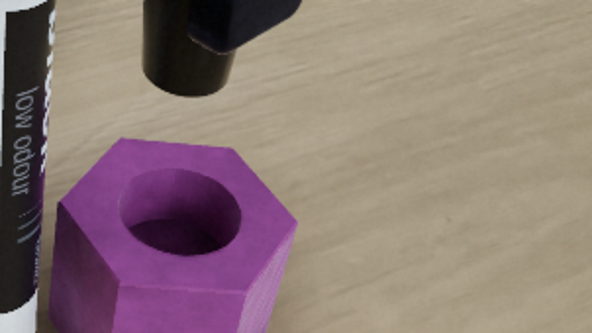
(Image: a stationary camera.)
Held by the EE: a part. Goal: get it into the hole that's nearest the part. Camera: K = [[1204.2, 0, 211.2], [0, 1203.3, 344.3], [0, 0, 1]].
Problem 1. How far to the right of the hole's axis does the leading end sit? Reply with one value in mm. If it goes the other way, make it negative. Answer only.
-3.6
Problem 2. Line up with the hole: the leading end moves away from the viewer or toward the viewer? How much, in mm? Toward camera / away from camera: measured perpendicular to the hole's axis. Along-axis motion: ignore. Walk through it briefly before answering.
Leading end at (185, 70), hole at (180, 210)
Gap along the axis ≈ 25.7 mm
Pushed straight in, it lands at (165, 182)
Its miss has a component of 25.5 px away from the viewer
Scale that way ≈ 3.66 px/mm
Offset = 25.5 / 3.66 = 7.0 mm
Answer: Toward, 7.0 mm
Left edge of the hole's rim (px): (117, 198)
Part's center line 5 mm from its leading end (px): (189, 45)
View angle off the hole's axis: 47°
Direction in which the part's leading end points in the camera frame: [-0.15, 0.64, 0.76]
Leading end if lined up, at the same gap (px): (201, 99)
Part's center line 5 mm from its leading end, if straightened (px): (189, 45)
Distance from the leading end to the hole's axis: 7.8 mm
